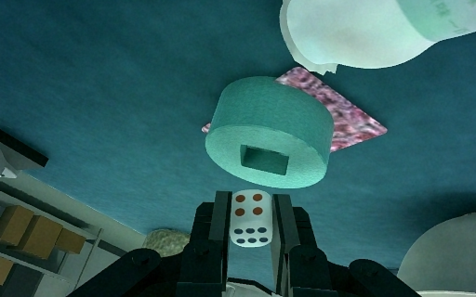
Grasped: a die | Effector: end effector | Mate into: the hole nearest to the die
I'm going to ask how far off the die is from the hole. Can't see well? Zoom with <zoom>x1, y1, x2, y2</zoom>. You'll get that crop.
<zoom>180, 90, 360, 270</zoom>
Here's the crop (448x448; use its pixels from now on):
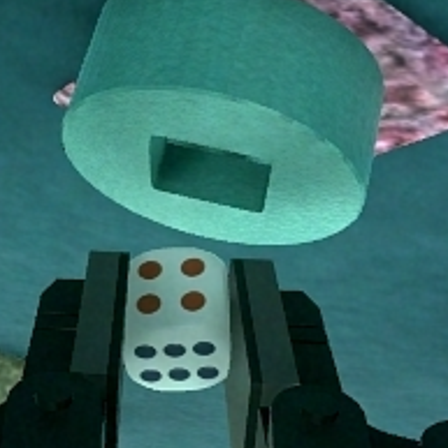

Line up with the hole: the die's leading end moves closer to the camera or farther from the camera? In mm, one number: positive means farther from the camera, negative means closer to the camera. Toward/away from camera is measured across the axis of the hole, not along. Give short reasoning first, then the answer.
Leading end at [179, 277], hole at [208, 175]
Gap along the axis ≈ 22.0 mm
Pushed straight in, it lands at [208, 169]
Its miss has a component of 5.7 px closer to the camera
Scale that way ≈ 2.44 px/mm
Offset = 5.7 / 2.44 = 2.3 mm
Final answer: +2.3

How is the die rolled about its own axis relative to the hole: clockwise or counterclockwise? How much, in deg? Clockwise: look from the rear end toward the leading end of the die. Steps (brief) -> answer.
Across its leading end, its midline runs from [129, 280] to [229, 275]
Matched to the hole, that would run from [128, 274] to [229, 281]
So it's rolled about 9° counterclockwise
Final answer: Counterclockwise, 9°

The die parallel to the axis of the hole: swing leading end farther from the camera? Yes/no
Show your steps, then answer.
If it were straight, the die would be seen about 69° from end-on
It's seen about 50° from end-on
Its rear end leans 69 - 50 = 19° closer to the camera, so its leading end points farther from the camera
Final answer: No

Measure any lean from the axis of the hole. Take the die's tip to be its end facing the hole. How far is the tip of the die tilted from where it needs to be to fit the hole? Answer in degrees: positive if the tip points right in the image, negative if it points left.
-10°

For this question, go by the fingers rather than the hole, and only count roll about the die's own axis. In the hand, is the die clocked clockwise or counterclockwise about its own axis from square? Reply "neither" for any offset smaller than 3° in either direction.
Counterclockwise

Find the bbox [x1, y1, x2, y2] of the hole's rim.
[148, 133, 272, 214]

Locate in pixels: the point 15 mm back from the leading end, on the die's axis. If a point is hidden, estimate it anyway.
[176, 348]

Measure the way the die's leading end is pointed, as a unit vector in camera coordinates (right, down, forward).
[0.06, -0.68, 0.73]

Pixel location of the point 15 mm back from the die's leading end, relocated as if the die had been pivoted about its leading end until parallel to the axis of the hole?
[157, 359]
